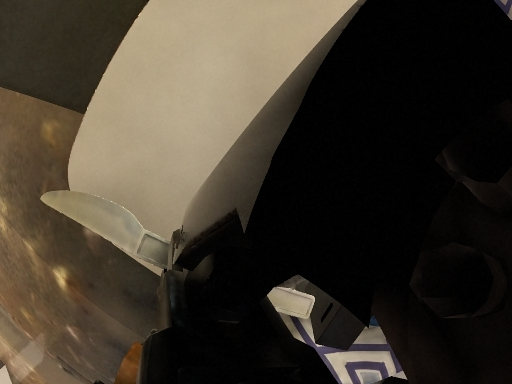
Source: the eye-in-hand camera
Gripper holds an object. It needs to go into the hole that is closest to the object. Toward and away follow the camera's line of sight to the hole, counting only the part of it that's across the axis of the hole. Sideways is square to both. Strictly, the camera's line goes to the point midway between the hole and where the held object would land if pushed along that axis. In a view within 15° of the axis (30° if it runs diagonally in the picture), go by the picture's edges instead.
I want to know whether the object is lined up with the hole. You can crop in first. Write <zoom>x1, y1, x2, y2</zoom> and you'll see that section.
<zoom>270, 250, 380, 360</zoom>
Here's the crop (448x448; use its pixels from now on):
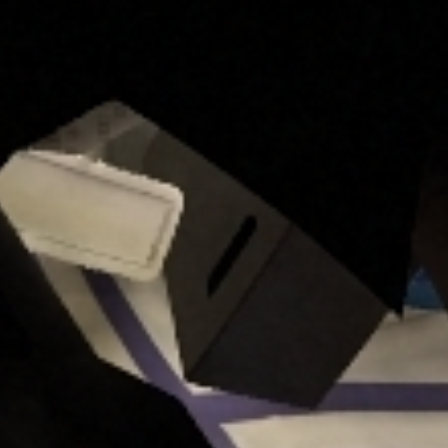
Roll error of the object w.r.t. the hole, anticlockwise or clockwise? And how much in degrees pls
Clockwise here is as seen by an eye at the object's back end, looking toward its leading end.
Anticlockwise, 28.3°
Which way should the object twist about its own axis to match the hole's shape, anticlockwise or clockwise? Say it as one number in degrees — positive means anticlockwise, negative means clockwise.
-28.3
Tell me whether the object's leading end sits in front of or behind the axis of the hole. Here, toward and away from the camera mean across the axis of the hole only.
In front
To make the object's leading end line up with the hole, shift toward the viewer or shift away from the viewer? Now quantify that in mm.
Away, 7.2 mm
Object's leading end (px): (168, 236)
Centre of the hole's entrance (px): (230, 254)
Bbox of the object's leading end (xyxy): [151, 190, 187, 284]
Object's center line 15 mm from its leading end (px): (36, 196)
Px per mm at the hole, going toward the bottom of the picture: 8.6
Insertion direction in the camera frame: [0.93, 0.37, 0.01]
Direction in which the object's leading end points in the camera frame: [0.93, 0.36, 0.00]
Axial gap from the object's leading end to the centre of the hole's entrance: 10.9 mm
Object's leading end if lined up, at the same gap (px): (146, 230)
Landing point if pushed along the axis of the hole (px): (257, 261)
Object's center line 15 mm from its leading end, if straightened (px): (37, 195)
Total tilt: 0.8°
